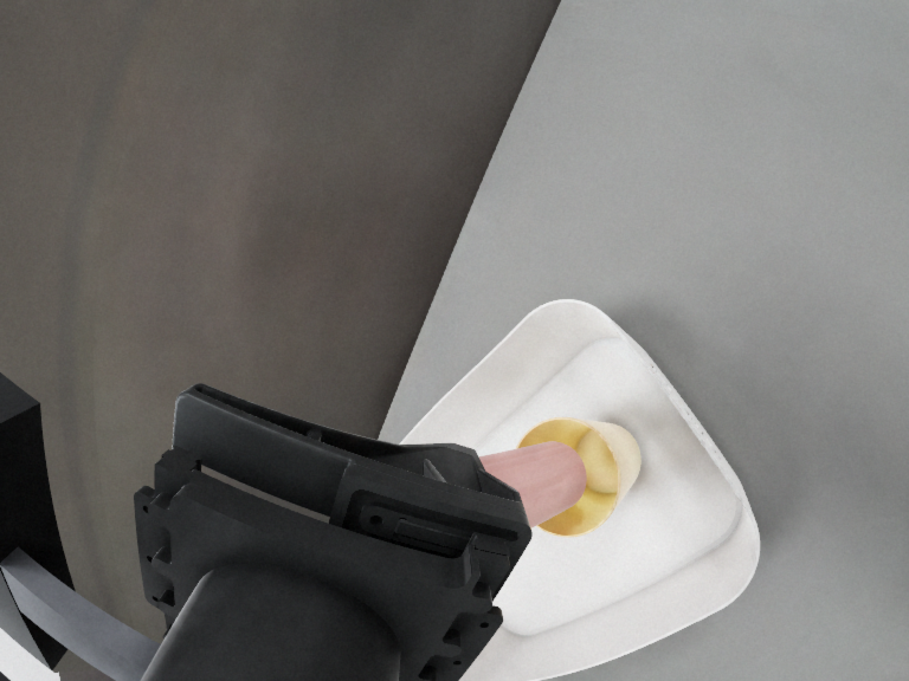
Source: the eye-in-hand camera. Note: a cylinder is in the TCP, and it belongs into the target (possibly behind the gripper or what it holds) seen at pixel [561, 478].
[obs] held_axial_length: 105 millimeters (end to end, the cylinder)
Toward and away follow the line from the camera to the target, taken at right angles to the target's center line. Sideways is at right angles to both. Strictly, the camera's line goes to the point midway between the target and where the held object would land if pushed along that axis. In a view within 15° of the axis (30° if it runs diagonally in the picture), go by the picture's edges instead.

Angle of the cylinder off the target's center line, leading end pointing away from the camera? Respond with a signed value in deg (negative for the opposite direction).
1
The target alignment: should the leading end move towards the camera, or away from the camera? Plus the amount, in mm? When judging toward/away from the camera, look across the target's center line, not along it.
towards, 3.9 mm
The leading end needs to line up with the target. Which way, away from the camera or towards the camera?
towards
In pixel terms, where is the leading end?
(554, 476)
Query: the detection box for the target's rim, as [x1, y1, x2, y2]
[512, 420, 617, 535]
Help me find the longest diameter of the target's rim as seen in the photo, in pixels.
116 px
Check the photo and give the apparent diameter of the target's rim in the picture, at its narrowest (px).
104 px
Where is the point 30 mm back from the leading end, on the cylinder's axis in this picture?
(529, 485)
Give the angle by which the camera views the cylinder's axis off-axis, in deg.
30 degrees
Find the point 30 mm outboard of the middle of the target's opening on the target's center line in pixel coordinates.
(536, 488)
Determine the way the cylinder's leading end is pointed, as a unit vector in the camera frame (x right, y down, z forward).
[0.66, 0.09, 0.75]
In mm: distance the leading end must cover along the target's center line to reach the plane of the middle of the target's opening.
0.5 mm
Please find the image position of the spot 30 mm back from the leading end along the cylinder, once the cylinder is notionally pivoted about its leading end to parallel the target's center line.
(528, 485)
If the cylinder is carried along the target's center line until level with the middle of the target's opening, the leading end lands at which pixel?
(554, 476)
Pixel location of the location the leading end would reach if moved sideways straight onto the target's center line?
(561, 478)
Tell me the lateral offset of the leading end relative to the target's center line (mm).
5.0 mm
